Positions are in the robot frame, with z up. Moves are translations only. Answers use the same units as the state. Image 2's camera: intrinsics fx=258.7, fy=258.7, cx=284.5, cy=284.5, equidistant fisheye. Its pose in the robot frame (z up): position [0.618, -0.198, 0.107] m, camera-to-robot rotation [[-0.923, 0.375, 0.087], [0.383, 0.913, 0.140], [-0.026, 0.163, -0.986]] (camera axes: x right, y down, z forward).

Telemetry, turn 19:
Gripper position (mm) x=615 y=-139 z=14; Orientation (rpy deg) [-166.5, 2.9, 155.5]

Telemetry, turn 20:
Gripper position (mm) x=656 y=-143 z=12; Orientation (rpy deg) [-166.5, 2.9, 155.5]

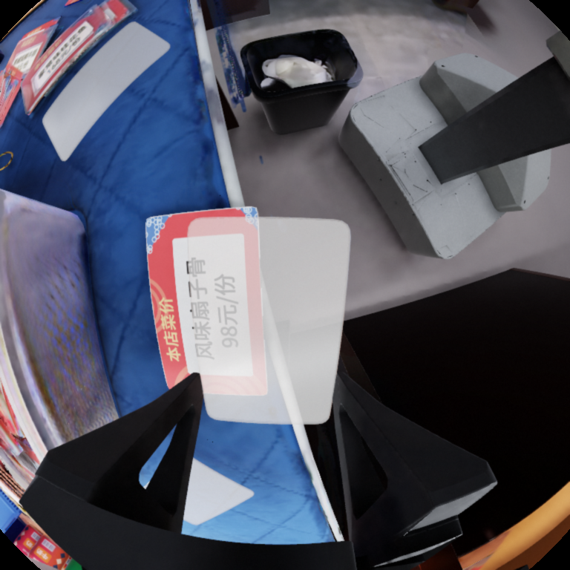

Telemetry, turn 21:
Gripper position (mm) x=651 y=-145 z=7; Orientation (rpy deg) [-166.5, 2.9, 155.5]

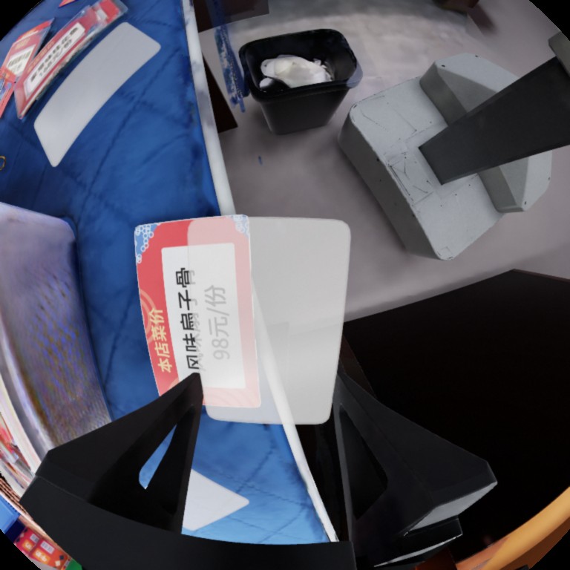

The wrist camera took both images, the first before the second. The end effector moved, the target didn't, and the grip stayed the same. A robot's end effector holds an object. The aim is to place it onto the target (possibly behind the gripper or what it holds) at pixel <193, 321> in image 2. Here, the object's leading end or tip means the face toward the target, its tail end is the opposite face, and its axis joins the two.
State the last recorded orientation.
[-166.5, 2.9, 155.5]

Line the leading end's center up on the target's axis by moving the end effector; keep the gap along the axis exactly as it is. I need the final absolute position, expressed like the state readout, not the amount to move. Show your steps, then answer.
Now at x=651 y=-145 z=7
Move by x=29 y=-17 z=0
x: 651 + 29 = 680
y: -145 - 17 = -162
z: 7 + 0 = 7
=> x=680 y=-162 z=7
